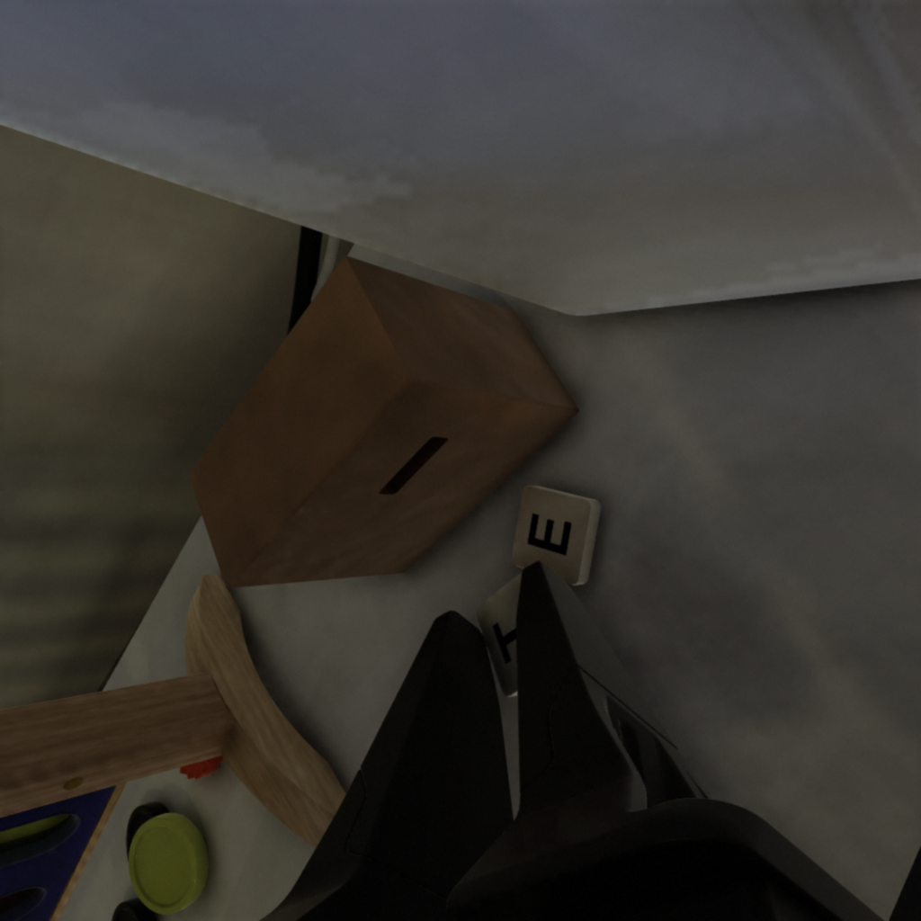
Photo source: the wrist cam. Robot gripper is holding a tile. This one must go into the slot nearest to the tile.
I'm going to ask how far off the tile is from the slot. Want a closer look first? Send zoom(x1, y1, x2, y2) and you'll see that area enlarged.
zoom(310, 410, 580, 680)
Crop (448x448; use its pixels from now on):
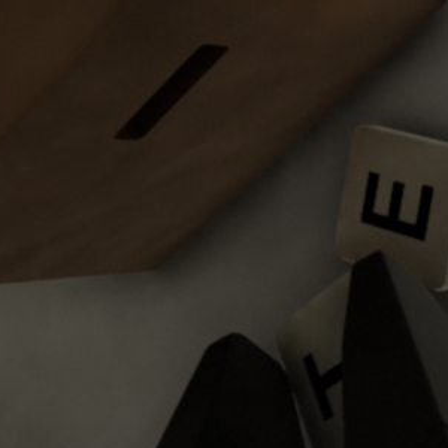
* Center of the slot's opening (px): (169, 94)
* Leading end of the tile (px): (326, 294)
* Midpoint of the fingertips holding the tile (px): (314, 325)
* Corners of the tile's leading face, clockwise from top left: (269, 329), (360, 259), (388, 257), (296, 326)
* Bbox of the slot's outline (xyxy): [110, 43, 231, 140]
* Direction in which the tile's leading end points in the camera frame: [-0.31, -0.84, 0.45]
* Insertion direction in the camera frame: [-0.43, -0.79, 0.43]
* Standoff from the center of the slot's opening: 0.0308 m
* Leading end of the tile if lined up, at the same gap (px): (275, 305)
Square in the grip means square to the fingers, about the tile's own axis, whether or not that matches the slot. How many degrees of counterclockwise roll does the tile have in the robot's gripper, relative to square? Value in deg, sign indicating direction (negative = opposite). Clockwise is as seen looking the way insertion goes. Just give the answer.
18
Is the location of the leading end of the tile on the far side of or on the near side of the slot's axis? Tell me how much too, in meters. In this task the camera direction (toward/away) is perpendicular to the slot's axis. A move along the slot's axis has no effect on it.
0.0061 m to the far side
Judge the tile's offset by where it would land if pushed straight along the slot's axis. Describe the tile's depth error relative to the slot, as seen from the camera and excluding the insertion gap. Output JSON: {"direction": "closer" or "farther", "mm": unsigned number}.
{"direction": "farther", "mm": 6.1}
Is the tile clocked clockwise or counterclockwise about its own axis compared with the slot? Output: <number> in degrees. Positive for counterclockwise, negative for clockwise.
9
